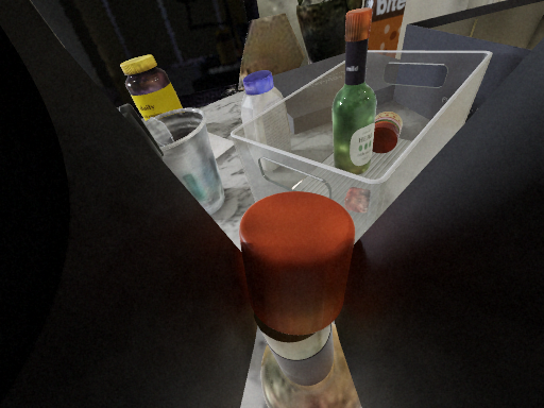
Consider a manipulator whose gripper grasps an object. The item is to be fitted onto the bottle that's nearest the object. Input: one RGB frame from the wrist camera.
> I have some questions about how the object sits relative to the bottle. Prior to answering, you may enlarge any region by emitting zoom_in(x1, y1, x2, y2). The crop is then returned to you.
zoom_in(180, 180, 380, 380)
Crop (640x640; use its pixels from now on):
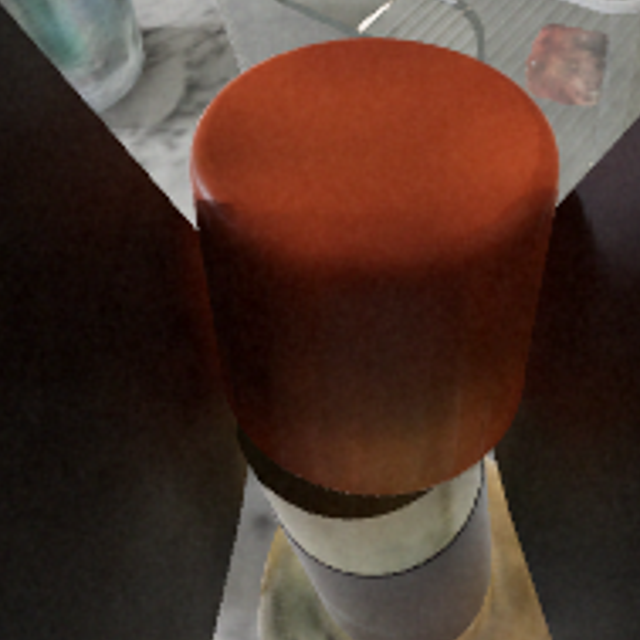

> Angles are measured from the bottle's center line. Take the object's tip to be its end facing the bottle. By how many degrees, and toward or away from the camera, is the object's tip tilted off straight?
8 degrees, toward the camera.

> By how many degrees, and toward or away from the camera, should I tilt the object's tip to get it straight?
8 degrees, away from the camera.

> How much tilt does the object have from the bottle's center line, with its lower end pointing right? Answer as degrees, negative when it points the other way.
-10

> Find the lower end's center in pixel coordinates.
(369, 346)

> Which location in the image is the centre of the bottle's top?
(350, 383)

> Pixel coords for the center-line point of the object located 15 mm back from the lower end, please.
(371, 206)

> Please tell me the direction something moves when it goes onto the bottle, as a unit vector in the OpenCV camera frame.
[0.19, 0.71, 0.68]

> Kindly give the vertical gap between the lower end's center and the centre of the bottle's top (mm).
5

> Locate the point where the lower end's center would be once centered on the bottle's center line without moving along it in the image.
(341, 355)

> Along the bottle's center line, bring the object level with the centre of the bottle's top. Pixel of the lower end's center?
(376, 374)

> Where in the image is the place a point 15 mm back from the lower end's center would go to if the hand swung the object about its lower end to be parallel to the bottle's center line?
(341, 237)
